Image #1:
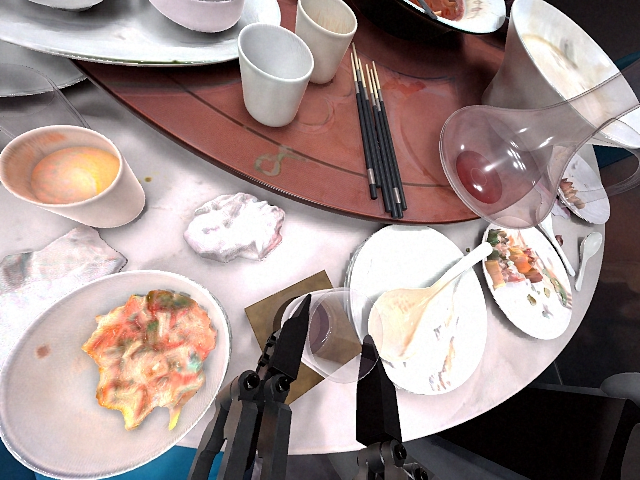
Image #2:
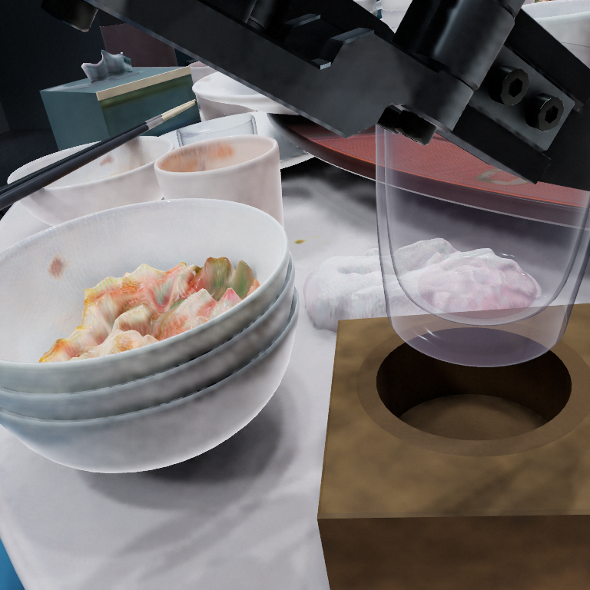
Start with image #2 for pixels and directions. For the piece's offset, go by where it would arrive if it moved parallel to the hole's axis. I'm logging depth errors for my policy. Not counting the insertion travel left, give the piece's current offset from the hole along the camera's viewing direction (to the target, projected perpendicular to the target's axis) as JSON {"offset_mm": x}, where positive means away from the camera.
{"offset_mm": 2}
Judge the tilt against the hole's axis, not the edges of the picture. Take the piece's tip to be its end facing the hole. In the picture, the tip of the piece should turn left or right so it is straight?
right
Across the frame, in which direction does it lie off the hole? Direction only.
right
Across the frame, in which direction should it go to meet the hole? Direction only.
left
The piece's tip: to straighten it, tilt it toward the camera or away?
Toward, by 3°.
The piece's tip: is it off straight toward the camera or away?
Away, by 3°.
